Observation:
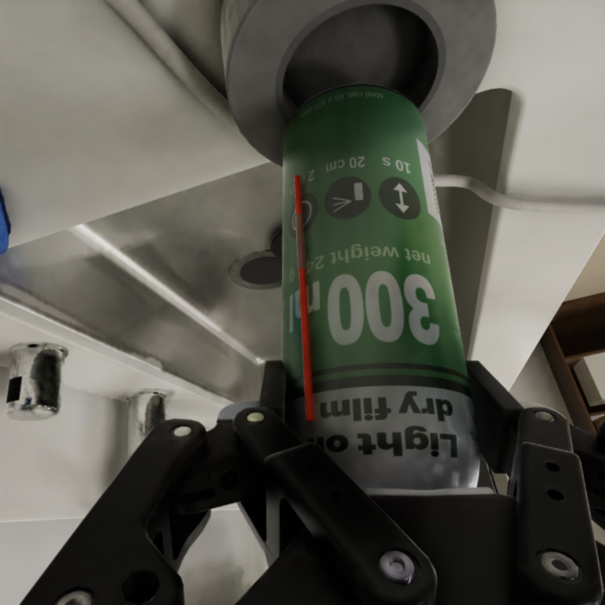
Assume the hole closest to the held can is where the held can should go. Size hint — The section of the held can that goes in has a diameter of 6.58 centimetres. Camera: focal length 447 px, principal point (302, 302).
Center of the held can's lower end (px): (352, 140)
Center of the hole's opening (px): (359, 85)
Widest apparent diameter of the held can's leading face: 138 px
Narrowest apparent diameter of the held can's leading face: 102 px
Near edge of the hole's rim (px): (341, 11)
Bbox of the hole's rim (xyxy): [282, 4, 438, 144]
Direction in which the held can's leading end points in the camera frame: [-0.01, -0.90, 0.43]
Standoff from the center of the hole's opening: 5.2 mm
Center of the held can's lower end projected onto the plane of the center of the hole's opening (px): (350, 132)
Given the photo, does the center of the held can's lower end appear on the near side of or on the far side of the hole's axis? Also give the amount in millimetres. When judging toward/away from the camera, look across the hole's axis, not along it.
Far side, 23.7 mm
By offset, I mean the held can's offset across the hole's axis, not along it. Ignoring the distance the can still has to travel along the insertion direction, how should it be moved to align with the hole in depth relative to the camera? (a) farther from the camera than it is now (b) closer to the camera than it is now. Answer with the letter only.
b
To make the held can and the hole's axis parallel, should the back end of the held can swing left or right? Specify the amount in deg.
Right, 8 deg
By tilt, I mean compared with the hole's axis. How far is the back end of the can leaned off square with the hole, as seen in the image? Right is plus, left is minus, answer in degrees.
-8°
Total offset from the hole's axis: 25.6 mm
